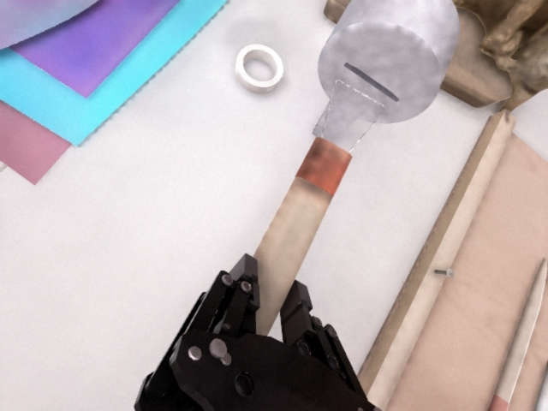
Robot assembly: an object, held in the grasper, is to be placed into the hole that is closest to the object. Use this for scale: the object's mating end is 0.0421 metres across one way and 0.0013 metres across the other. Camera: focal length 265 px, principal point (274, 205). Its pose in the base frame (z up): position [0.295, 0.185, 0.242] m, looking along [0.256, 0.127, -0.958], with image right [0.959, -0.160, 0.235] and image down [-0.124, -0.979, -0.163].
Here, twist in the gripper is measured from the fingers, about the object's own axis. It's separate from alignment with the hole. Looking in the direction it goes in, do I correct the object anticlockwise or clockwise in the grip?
clockwise
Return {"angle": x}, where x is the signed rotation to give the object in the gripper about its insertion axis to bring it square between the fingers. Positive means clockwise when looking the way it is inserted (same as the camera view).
{"angle": 17}
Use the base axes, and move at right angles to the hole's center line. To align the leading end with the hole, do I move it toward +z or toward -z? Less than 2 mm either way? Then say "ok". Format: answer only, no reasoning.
+z
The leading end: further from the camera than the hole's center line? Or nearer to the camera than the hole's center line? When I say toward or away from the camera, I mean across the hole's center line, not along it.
further
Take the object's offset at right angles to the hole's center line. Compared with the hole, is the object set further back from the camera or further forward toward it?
Further back
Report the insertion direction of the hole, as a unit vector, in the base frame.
[0.61, 0.79, 0.00]
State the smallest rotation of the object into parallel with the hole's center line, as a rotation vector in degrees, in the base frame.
[-1, 0, 0]
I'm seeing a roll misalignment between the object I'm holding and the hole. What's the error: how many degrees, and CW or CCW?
6° CCW
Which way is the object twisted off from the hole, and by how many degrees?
Counterclockwise, 6°
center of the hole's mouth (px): (372, 82)
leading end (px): (362, 92)
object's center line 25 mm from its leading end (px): (348, 120)
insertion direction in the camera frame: [0.46, -0.85, 0.26]
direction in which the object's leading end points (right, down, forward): [0.46, -0.85, 0.25]
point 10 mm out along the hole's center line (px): (367, 93)
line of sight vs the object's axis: 48 degrees
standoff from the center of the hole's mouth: 2.7 mm
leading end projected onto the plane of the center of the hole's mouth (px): (363, 90)
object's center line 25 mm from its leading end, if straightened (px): (348, 119)
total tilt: 1 degree
